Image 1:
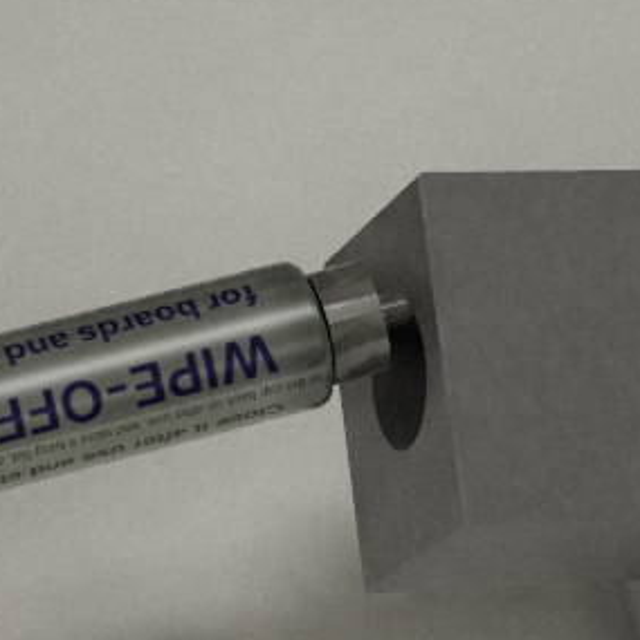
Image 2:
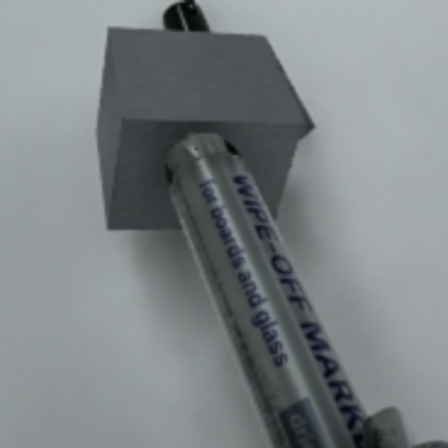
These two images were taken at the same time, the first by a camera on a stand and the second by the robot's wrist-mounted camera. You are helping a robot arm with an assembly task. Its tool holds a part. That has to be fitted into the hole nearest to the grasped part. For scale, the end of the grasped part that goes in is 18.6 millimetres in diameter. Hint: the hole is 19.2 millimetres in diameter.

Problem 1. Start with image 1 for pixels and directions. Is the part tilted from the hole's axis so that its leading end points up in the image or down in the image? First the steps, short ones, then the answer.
Leading end at [413, 304]
50 mm back along its center line: [24, 404]
If it were straight, that would be at [20, 313]
The difference has a component of 91.3 px down in the image
At about 8.36 px/mm, that's 91.3 / 8.36 = 10.9 mm
Its rear end leans asin(10.9 / 50) = 13° that way, so its leading end points up in the image
=> up
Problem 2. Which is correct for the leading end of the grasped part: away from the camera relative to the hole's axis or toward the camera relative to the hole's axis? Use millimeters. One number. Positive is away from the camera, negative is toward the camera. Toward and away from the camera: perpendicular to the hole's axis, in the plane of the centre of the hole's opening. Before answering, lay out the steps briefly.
Image 1: leading end at [413, 304], hole at [398, 375]
Image 2: leading end at [188, 134], hole at [203, 167]
Let g be the gap along the axis, d the offset away from image 1's camera, and s the offset downward in image 1
s ≈ -8.8 mm
In image 1 it looks -2.1 mm out along the axis: 0.93 g + 0.36 d = -2.1
In image 2 it looks -1.4 mm across the axis (right is positive): -0.6 d + 0.8 s = -1.4
Solving: g = 1.4 mm, d = -9.4 mm
=> -9.4
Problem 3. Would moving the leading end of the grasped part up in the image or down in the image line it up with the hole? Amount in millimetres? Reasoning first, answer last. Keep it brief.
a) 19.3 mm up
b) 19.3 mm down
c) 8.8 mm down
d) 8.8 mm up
Leading end at [413, 304], hole at [398, 375]
Gap along the axis ≈ 1.5 mm
Pushed straight in, it lands at [424, 303]
Its miss has a component of 70.7 px up in the image
Scale that way ≈ 8.01 px/mm
Offset = 70.7 / 8.01 = 8.8 mm
=> c
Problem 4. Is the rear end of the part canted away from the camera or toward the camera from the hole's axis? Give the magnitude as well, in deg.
away, 5°
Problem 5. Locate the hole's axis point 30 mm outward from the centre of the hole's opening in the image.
[170, 382]
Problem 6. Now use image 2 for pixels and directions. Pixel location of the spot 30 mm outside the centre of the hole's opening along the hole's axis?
[227, 255]
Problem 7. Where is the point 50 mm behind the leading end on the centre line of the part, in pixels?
[267, 314]
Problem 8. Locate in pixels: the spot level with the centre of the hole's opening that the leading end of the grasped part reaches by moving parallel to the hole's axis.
[187, 130]
